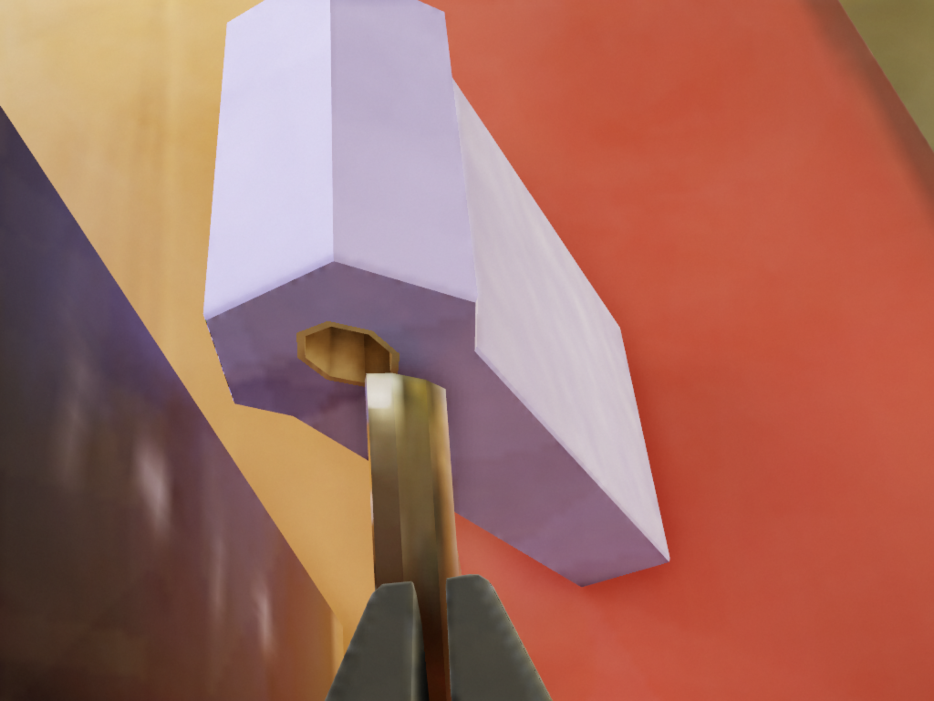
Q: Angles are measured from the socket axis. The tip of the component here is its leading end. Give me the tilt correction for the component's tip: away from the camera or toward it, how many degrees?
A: Away from the camera, 18.4°
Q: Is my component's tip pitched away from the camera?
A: No.
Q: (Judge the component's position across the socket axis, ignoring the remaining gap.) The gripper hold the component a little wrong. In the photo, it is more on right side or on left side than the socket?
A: Right side
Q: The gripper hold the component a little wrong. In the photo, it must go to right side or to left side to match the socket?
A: Left side
